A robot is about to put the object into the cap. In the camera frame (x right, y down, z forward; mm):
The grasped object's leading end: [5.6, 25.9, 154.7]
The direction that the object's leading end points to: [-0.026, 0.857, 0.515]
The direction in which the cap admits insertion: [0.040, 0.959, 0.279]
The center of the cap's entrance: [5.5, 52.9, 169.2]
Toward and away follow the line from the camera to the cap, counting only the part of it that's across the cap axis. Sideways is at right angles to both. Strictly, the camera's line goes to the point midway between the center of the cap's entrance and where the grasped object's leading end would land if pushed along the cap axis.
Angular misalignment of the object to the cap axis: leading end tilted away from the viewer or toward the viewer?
Away
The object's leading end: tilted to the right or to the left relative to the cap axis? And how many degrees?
4° left
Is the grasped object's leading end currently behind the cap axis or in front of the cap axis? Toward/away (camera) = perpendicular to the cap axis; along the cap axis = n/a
In front
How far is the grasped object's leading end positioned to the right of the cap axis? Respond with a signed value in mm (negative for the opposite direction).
+1.4
